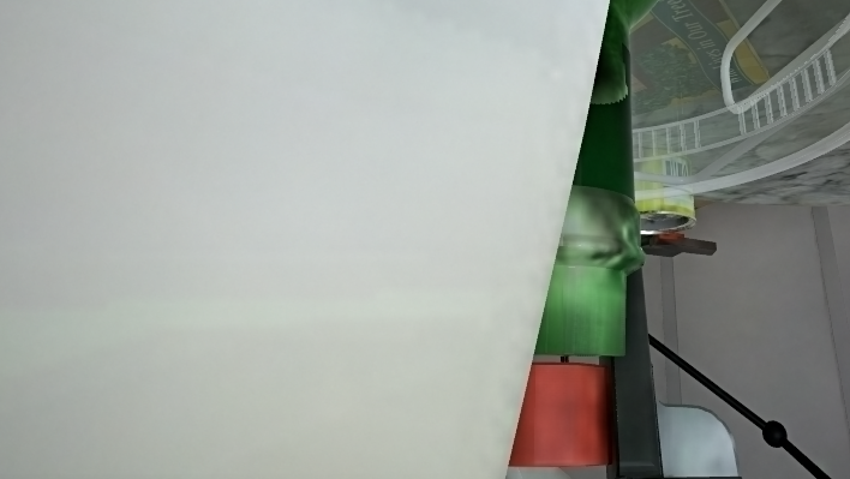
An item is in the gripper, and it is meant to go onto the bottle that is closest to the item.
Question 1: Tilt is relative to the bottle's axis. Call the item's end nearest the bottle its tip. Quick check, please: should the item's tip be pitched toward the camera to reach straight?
Yes
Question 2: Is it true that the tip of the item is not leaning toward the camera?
Yes
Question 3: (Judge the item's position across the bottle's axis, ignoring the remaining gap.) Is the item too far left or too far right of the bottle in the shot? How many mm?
Left, 2.7 mm
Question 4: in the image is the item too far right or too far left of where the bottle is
too far left
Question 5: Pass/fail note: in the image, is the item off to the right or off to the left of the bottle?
Off to the left
